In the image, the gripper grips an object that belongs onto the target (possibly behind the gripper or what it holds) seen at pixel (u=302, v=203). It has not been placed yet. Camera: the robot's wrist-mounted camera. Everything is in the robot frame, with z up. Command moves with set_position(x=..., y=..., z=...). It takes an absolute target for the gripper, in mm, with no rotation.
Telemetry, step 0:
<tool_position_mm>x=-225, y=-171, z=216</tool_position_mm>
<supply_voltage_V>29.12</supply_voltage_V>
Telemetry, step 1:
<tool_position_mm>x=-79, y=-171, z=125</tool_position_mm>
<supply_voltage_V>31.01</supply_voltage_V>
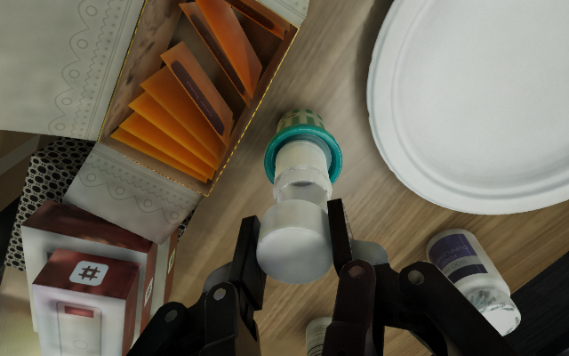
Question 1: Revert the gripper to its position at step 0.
set_position(x=-225, y=-171, z=216)
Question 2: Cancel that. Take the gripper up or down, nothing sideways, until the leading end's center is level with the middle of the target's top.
set_position(x=-79, y=-171, z=97)
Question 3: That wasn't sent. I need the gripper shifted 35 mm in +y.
set_position(x=-79, y=-136, z=125)
